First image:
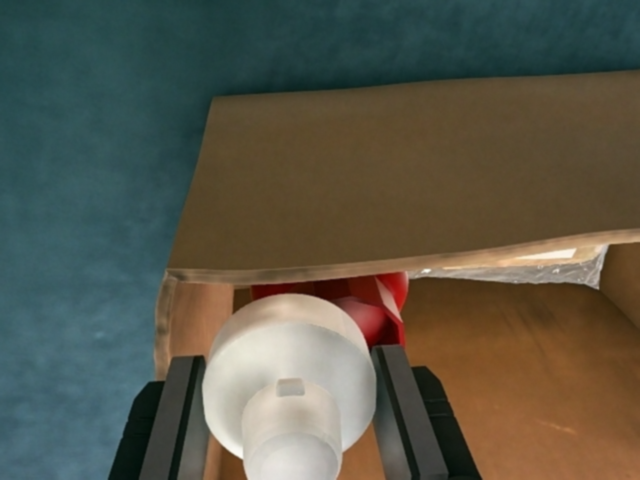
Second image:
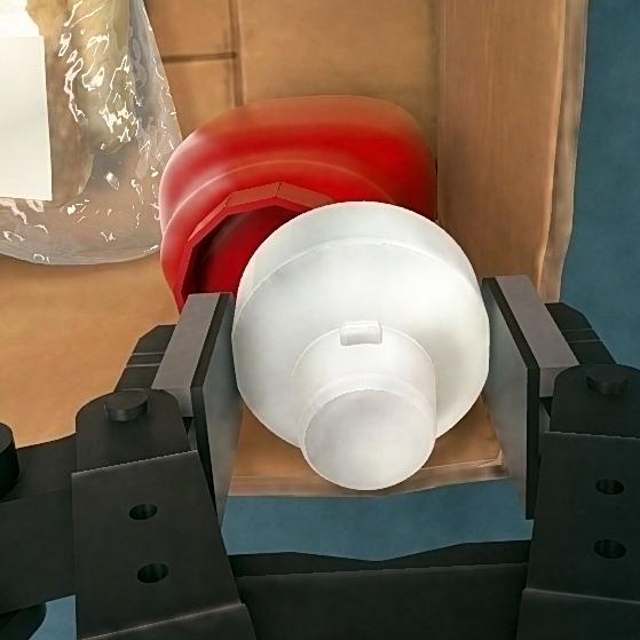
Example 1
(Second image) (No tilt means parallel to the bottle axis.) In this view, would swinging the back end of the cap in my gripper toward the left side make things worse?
No

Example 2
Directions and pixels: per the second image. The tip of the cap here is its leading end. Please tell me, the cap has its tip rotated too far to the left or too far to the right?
Too far to the left.

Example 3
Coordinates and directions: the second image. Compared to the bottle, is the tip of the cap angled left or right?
Left.

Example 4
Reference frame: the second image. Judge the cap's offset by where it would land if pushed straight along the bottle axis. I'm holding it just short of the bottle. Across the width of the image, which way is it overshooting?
To the right.

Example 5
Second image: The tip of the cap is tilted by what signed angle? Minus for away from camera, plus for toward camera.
+11°

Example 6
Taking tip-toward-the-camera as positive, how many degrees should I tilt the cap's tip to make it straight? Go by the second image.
-11 degrees
